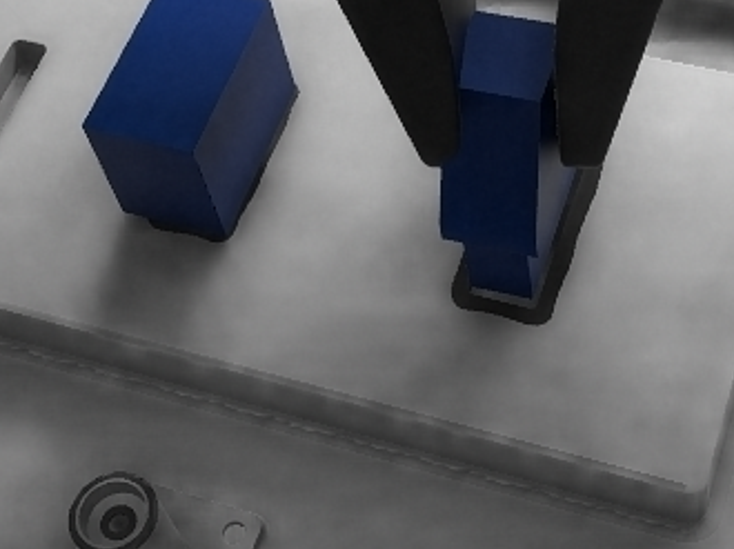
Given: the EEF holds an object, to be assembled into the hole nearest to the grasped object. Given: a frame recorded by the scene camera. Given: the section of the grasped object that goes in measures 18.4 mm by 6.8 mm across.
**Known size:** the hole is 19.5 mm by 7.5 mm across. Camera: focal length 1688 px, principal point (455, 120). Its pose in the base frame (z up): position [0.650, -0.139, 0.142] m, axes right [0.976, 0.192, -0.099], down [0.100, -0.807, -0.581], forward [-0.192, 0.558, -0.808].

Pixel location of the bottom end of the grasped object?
(525, 222)
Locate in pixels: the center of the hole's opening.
(528, 224)
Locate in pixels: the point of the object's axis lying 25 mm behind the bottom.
(507, 65)
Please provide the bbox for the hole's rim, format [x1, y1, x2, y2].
[466, 144, 588, 310]
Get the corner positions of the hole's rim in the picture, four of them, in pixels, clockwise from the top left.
(522, 144), (588, 158), (535, 310), (466, 293)
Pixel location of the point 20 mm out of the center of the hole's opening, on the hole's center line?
(515, 114)
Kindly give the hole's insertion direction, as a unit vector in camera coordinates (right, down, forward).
[0.10, 0.58, 0.81]
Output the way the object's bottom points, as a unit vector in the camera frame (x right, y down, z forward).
[0.10, 0.64, 0.76]
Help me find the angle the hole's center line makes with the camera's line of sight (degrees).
32°
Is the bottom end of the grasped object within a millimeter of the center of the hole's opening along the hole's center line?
yes
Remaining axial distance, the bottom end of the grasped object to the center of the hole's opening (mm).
0.8 mm
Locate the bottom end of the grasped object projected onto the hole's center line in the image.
(528, 220)
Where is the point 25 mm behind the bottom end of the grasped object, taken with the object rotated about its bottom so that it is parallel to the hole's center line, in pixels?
(508, 79)
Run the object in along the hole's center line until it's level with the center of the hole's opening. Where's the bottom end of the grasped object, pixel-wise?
(526, 226)
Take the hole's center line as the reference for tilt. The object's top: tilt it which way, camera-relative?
Toward the camera.
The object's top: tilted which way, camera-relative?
Away from the camera.
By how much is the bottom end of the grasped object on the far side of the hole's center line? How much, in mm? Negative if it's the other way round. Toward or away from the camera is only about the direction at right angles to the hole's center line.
-0.2
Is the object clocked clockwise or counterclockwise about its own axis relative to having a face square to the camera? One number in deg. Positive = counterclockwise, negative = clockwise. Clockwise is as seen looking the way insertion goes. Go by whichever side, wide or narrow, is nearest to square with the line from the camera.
-21
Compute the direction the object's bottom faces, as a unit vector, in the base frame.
[0.01, -0.07, -1.00]
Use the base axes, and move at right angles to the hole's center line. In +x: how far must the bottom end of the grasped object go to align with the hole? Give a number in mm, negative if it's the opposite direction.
+0.3
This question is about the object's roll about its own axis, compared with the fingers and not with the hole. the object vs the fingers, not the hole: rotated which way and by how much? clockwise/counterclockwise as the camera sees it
clockwise, 12°
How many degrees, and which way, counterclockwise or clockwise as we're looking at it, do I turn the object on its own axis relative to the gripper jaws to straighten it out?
12 degrees counterclockwise
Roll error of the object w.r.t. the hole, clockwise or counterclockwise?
counterclockwise
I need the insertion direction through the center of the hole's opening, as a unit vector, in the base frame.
[0.00, 0.00, -1.00]
